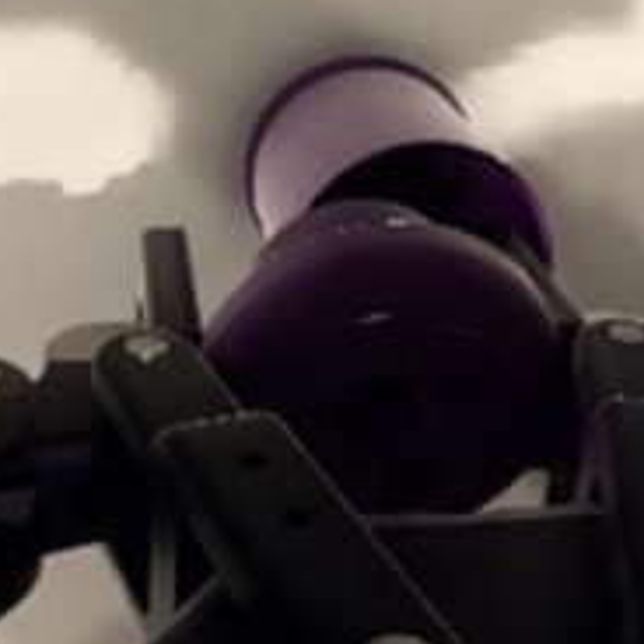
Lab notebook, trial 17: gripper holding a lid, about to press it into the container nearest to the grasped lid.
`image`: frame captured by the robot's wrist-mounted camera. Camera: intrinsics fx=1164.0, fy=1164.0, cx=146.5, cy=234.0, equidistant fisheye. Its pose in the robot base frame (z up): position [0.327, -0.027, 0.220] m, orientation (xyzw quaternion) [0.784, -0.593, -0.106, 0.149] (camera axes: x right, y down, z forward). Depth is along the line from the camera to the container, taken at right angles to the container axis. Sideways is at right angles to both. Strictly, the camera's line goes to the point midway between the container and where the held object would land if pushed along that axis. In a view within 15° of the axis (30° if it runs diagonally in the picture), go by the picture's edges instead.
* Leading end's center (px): (351, 289)
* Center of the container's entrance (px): (421, 275)
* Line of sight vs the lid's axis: 37.9°
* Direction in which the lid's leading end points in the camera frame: [-0.02, -0.55, 0.83]
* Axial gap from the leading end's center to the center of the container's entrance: 16.1 mm
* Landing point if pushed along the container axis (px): (332, 246)

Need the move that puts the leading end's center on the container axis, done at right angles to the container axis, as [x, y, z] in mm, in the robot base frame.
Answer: [-0.9, -14.9, 0.0]

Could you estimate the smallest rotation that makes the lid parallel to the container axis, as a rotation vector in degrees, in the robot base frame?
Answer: [-4, 12, 0]

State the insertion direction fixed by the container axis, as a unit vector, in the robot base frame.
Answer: [0.00, 0.00, -1.00]

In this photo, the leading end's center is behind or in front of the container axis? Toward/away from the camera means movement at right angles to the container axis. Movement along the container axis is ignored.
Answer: In front

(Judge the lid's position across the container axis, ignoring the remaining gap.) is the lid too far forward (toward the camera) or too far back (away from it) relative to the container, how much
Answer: too far forward, 11.2 mm

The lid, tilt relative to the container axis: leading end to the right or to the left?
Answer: Right

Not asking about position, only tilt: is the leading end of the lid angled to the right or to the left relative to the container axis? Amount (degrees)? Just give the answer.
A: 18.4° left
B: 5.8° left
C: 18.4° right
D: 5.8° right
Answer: D

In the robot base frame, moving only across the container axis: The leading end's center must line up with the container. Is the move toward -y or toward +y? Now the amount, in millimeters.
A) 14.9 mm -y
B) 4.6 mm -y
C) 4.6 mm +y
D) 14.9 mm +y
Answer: A

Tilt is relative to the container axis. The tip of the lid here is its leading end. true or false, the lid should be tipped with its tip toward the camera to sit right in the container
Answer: false

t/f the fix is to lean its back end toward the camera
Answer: true

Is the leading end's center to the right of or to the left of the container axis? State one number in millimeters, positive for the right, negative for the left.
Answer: -10.0
